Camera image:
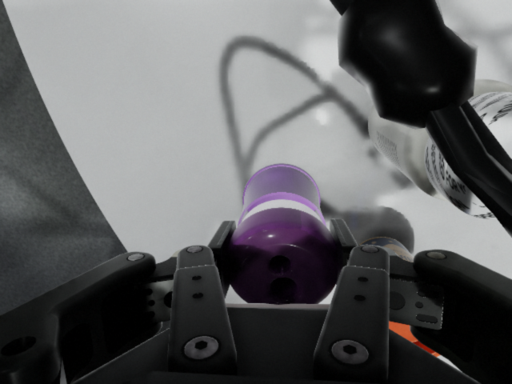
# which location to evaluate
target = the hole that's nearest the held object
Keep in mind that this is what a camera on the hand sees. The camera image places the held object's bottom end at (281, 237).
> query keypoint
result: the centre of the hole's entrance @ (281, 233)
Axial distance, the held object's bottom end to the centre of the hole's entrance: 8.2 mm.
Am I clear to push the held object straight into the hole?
Not yet. Swing the held object's tail end 6.0° toward the camera, pivoting on its leading end. Shift the held object 2.5 mm away from the camera. Then guide it straight in.
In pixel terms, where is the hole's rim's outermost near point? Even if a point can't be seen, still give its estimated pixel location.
(281, 194)
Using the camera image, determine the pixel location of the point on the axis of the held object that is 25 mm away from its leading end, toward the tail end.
(281, 273)
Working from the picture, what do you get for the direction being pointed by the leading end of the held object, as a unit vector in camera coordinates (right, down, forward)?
[0.07, -0.46, 0.89]
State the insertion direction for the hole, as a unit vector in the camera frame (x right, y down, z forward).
[0.07, -0.36, 0.93]
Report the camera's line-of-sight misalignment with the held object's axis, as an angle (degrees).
35.1°
